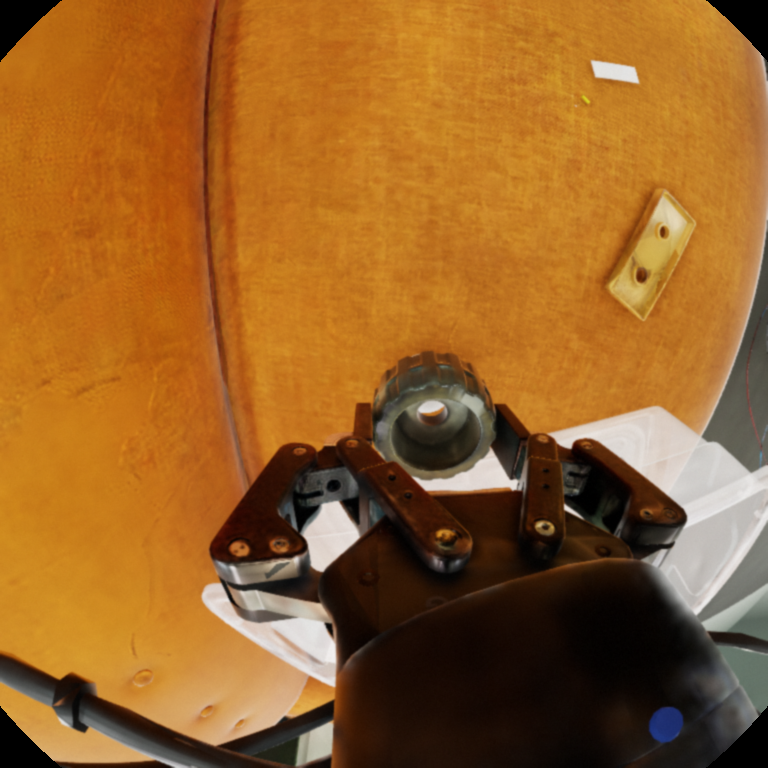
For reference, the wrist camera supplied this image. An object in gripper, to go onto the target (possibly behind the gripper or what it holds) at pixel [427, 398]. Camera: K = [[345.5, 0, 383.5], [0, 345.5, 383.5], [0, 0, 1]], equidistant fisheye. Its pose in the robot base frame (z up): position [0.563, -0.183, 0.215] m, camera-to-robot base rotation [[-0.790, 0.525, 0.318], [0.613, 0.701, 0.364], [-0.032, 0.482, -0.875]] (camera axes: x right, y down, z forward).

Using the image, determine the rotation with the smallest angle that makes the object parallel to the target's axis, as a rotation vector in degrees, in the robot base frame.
[0, 0, 0]
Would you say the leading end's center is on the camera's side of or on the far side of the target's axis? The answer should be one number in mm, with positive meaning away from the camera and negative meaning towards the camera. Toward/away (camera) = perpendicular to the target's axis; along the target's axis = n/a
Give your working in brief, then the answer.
Leading end at (430, 403), target at (427, 398)
Gap along the axis ≈ 14.6 mm
Pushed straight on, it lands at (428, 389)
Its miss has a component of 8.6 px towards the camera
Scale that way ≈ 1.52 px/mm
Offset = 8.6 / 1.52 = 5.7 mm
So: -5.7
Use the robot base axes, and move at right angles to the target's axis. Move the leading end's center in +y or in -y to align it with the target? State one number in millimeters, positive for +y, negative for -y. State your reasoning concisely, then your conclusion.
Move right ≈ -1.5 mm, along [-0.89, 0.45, 0.00]
Move away from the camera ≈ 5.6 mm, along [0.45, 0.89, 0.00]
y: -1.5 × 0.45 + 5.6 × 0.89 = 4.3 mm
So: 4.3
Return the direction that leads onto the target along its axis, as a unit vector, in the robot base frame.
[0.00, 0.00, -1.00]
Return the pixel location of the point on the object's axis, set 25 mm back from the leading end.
(434, 431)
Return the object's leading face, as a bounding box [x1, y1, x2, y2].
[373, 350, 487, 447]
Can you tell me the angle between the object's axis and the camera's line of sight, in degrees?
32 degrees
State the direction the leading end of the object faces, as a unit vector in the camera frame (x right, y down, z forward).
[0.04, -0.48, 0.87]
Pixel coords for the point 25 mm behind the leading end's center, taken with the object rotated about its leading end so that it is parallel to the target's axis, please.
(435, 431)
